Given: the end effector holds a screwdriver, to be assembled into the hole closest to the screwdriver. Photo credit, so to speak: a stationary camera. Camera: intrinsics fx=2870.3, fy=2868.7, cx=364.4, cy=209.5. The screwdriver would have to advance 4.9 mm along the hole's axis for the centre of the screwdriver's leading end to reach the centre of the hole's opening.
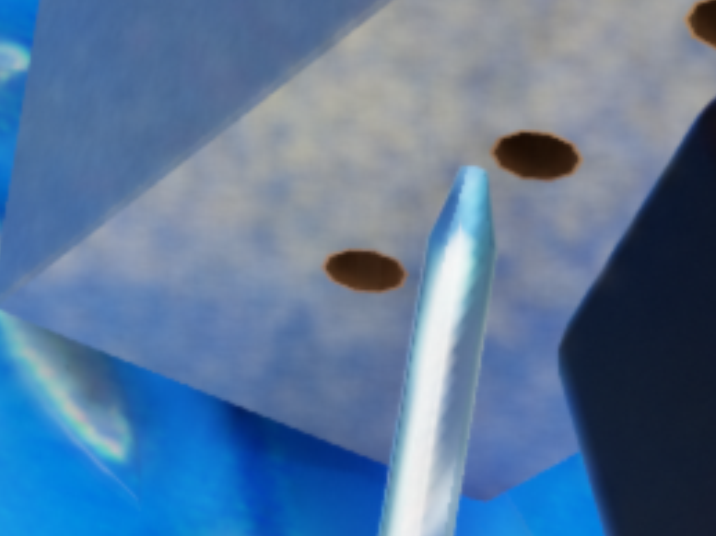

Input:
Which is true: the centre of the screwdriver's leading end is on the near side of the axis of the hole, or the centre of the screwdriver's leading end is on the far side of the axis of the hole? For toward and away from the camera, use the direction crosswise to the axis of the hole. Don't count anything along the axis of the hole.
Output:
near side
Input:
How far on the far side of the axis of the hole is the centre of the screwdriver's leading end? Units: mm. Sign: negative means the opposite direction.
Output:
-4.8
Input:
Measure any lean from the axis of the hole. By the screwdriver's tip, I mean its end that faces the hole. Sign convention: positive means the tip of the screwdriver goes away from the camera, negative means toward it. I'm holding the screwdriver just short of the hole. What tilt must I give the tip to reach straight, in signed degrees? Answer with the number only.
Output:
15.6
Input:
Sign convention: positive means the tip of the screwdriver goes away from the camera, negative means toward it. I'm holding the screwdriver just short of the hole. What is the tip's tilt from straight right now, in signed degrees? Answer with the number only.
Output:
-15.6
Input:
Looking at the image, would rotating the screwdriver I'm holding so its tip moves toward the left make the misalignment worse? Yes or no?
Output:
No
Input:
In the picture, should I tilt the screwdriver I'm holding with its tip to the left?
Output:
Yes
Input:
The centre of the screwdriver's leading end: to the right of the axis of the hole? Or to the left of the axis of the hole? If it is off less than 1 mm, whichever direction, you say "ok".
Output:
left
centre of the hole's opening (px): (536,156)
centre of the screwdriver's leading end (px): (473,169)
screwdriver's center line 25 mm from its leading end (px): (427,469)
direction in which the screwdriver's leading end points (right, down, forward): [0.16, -0.94, 0.29]
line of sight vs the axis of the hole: 55.9°
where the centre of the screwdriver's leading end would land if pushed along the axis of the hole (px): (476,120)
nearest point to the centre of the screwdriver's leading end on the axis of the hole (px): (534,205)
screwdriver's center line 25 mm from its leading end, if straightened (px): (458,442)
